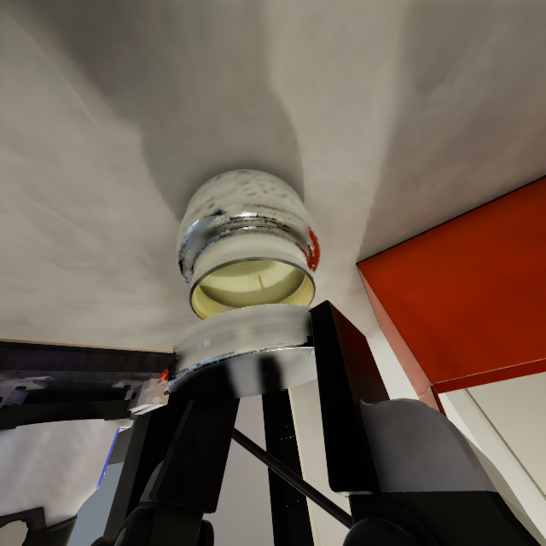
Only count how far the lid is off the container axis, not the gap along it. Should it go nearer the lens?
Yes

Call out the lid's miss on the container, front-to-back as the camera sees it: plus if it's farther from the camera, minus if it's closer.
+2.4 mm

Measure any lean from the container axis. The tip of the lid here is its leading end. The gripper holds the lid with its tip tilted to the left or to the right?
The tip is tilted to the left.

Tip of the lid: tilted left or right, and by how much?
Left by 2°
